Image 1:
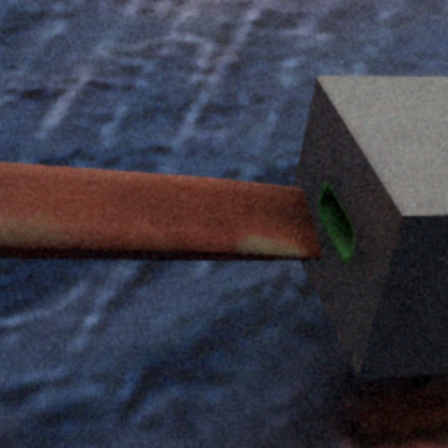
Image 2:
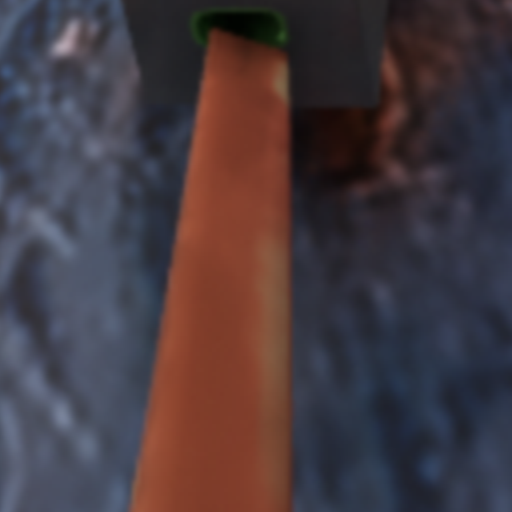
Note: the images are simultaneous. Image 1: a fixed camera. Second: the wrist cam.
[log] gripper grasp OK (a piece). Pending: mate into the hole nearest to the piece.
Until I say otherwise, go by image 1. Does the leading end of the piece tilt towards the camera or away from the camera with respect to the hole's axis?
away
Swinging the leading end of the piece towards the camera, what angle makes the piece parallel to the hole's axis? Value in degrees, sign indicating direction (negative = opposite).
16
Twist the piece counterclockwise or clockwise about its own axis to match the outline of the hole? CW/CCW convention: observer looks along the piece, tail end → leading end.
counterclockwise
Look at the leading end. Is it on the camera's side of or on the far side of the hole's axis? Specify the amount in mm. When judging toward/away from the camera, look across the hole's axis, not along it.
4 mm to the camera's side
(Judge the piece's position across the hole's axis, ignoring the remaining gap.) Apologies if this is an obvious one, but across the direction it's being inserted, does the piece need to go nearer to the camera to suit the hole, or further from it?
further
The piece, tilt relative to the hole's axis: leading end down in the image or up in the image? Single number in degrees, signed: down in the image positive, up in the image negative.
4
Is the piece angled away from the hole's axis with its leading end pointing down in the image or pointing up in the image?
down
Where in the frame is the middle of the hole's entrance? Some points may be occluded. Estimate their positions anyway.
(335, 221)
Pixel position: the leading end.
(311, 223)
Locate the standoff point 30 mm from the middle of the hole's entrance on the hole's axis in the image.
(112, 228)
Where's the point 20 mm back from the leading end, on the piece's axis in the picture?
(177, 216)
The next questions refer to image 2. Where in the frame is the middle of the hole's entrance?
(238, 28)
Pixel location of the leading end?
(249, 42)
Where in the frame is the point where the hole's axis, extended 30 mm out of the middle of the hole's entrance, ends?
(181, 230)
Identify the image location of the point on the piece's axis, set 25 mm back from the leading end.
(236, 168)
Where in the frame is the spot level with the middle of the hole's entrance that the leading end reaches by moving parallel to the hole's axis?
(256, 15)
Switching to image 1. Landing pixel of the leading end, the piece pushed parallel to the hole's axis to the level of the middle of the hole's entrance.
(346, 222)
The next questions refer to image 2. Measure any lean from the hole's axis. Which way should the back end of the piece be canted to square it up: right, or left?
It should be canted left.
